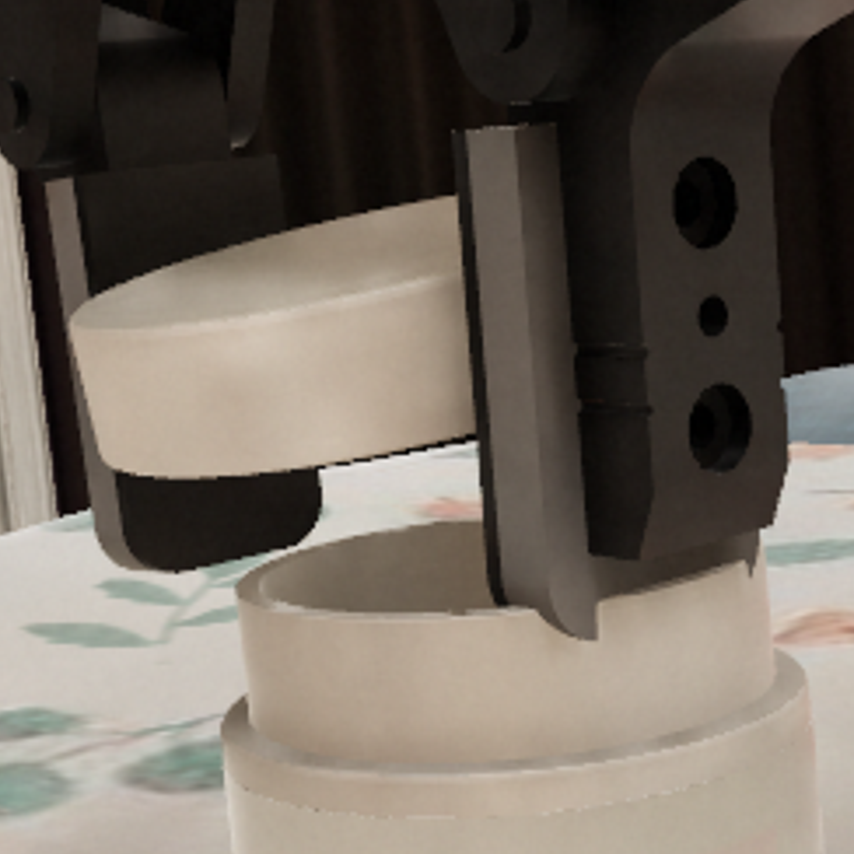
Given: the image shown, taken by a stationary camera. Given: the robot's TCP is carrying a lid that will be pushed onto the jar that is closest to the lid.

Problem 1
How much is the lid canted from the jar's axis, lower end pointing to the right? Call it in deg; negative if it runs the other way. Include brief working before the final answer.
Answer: Lower end at [392, 386]
10 mm back along its center line: [367, 273]
If it were straight, that would be at [380, 269]
The difference has a component of 12.6 px to the left
At about 11.86 px/mm, that's 12.6 / 11.86 = 1.1 mm
Its top leans asin(1.1 / 10) = 6° that way, so its lower end points to the right
So: 6
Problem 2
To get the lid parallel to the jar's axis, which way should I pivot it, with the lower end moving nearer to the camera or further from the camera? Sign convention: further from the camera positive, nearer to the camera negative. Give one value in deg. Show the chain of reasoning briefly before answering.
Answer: If it were straight, the lid would be seen about 84° from end-on
It's seen about 79° from end-on
Its top leans 84 - 79 = 5° nearer to the camera, so its lower end points further from the camera
So: -5
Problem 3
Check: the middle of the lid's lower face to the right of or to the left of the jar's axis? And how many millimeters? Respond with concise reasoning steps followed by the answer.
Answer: Lower end at [392, 386], jar at [495, 558]
Gap along the axis ≈ 13.9 mm
Pushed straight on, it lands at [409, 547]
Its miss has a component of 84.5 px to the left
Scale that way ≈ 11.99 px/mm
Offset = 84.5 / 11.99 = 7.0 mm
So: Left, 7.0 mm
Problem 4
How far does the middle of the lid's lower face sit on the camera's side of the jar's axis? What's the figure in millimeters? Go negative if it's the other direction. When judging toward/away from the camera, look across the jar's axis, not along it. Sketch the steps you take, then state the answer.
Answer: Lower end at [392, 386], jar at [495, 558]
Gap along the axis ≈ 13.9 mm
Pushed straight on, it lands at [409, 547]
Its miss has a component of 19.3 px further from the camera
Scale that way ≈ 2.17 px/mm
Offset = 19.3 / 2.17 = 8.9 mm
So: -8.9
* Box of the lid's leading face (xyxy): [101, 308, 691, 478]
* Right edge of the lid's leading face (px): [689, 324]
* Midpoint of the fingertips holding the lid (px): [394, 538]
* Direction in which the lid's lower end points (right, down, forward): [0.22, 0.96, 0.18]
